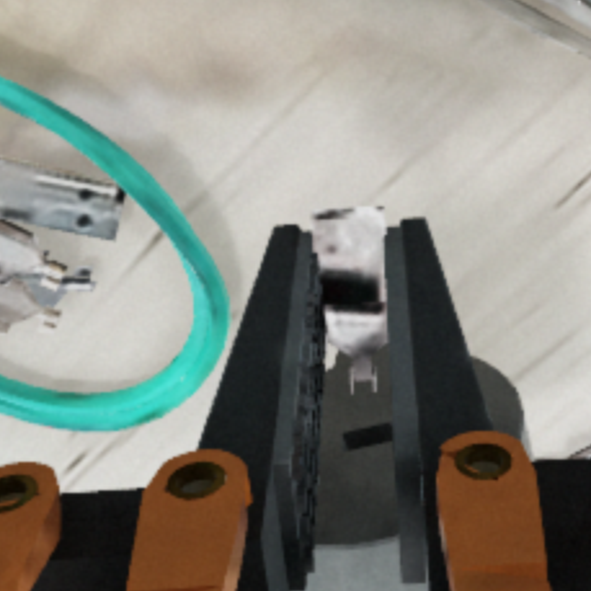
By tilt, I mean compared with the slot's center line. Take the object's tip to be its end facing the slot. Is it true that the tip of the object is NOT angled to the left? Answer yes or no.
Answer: no

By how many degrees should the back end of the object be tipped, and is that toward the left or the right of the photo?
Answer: 10°, toward the left.

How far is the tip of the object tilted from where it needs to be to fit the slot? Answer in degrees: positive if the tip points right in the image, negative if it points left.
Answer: -10°

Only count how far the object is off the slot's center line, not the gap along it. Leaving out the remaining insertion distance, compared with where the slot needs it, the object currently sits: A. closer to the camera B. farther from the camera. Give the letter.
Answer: B
